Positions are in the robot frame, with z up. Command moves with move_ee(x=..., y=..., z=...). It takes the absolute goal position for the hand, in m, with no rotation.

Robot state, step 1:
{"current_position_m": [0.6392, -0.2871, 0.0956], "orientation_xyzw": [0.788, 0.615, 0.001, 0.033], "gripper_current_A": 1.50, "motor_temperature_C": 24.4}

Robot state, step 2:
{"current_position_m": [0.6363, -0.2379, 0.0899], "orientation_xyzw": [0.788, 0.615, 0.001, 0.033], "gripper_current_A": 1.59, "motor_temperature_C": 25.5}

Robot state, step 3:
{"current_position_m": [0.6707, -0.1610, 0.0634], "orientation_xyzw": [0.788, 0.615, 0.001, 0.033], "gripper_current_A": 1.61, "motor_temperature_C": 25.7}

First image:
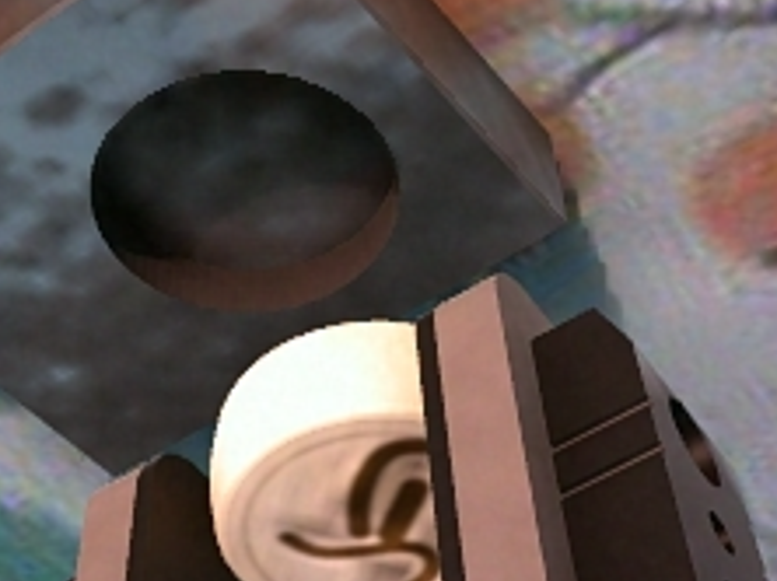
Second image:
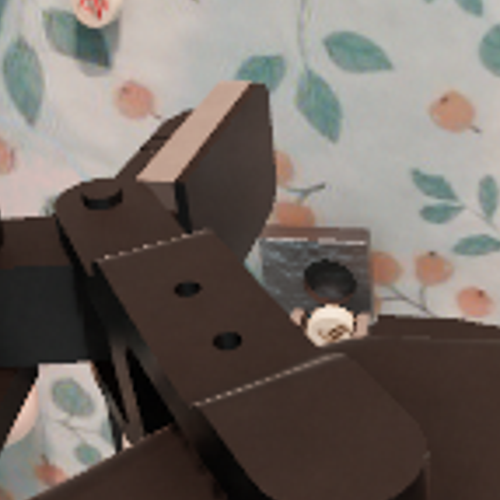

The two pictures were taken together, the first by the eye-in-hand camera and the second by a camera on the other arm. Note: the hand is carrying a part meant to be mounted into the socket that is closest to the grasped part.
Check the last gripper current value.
1.61 A
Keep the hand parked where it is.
move_ee(x=0.6707, y=-0.1610, z=0.0634)
